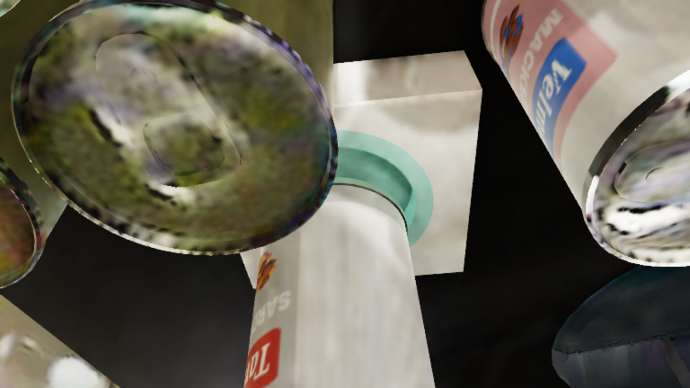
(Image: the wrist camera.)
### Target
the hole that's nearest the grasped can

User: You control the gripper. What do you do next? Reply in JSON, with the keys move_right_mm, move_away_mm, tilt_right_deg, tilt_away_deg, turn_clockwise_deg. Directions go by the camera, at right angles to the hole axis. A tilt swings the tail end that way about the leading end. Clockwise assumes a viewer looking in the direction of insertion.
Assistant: {"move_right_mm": 0.4, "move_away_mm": -5.5, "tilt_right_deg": -1, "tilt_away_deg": 0, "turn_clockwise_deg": 0}
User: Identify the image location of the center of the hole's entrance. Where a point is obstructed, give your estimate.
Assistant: [335, 211]
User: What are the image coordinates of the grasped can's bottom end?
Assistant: [334, 232]
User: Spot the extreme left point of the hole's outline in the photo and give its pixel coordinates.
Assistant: [255, 212]
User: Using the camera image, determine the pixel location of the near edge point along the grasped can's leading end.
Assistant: [334, 177]
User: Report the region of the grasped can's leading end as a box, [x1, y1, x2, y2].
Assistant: [262, 177, 406, 277]
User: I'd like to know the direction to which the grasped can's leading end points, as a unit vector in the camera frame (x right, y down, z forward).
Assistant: [-0.04, -0.67, 0.74]
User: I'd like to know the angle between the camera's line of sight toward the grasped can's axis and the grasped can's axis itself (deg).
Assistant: 47 deg
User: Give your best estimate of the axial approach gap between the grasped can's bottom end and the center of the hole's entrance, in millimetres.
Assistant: 5.4 mm
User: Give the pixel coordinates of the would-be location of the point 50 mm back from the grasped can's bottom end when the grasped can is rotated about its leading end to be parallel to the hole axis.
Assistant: [335, 357]
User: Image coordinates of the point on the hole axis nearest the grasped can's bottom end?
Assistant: [335, 222]
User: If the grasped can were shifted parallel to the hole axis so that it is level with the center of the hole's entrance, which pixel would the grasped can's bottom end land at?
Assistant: [334, 222]
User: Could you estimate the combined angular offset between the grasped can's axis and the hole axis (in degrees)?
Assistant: 1 deg
